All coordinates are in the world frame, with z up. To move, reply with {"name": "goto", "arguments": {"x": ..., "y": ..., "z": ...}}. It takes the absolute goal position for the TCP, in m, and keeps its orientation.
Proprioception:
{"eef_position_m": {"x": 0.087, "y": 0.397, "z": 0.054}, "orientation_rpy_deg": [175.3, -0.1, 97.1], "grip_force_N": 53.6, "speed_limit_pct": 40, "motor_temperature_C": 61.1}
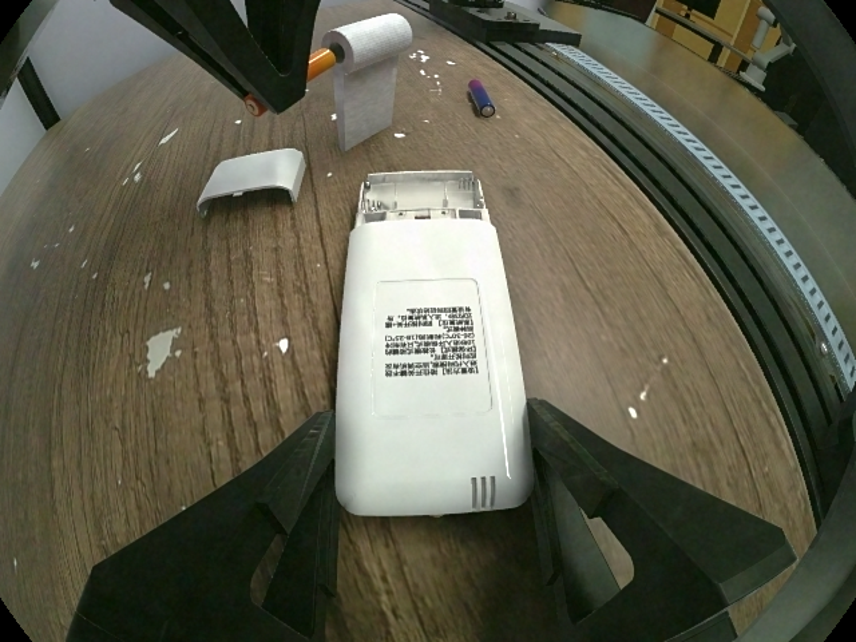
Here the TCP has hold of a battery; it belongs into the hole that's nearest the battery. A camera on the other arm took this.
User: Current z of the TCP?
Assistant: 0.054
